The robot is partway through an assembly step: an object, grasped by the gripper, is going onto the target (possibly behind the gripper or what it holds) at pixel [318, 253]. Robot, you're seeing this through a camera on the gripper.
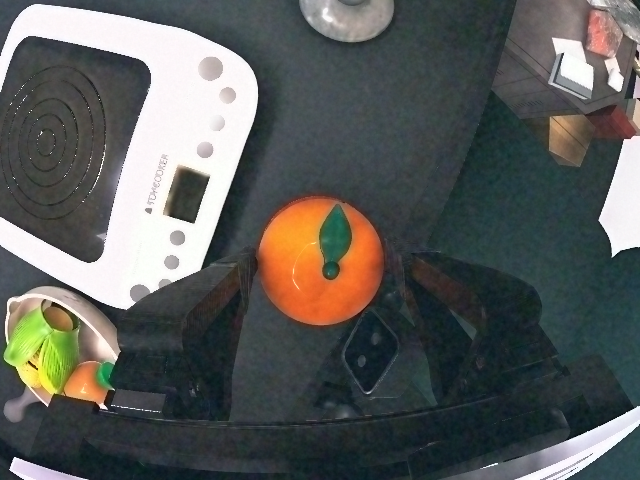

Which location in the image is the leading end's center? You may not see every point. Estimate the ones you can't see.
(320, 261)

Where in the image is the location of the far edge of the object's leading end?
(338, 317)

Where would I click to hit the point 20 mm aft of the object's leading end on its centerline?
(325, 269)

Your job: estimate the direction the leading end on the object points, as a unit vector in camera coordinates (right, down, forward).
[-0.10, -0.10, 0.99]

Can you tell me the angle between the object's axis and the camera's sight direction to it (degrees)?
11

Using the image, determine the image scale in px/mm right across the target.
1.9

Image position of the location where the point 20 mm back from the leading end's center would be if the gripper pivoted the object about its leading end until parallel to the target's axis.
(325, 276)

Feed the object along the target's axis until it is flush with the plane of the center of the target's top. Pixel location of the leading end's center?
(317, 253)

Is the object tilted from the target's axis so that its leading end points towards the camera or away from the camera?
away

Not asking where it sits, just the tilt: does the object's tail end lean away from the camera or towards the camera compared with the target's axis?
towards
